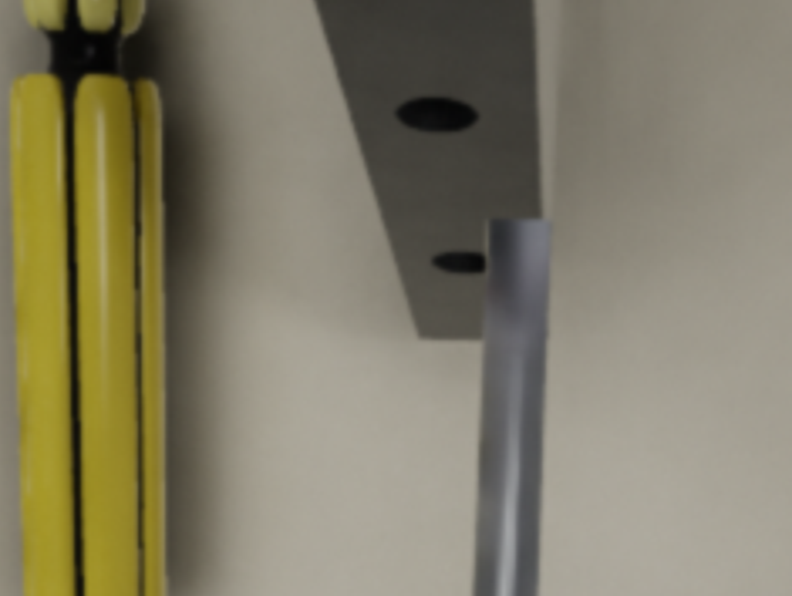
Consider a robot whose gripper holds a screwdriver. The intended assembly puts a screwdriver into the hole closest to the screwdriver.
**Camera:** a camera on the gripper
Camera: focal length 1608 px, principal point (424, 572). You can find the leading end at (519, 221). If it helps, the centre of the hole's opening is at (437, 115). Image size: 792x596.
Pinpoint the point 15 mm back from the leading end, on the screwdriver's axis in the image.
(512, 405)
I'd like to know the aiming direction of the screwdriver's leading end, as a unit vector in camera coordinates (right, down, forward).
[0.04, -0.99, 0.16]
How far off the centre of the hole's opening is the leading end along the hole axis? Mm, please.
8.8 mm
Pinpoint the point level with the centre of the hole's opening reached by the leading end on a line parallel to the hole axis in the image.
(523, 116)
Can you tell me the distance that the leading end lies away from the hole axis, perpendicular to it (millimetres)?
6.9
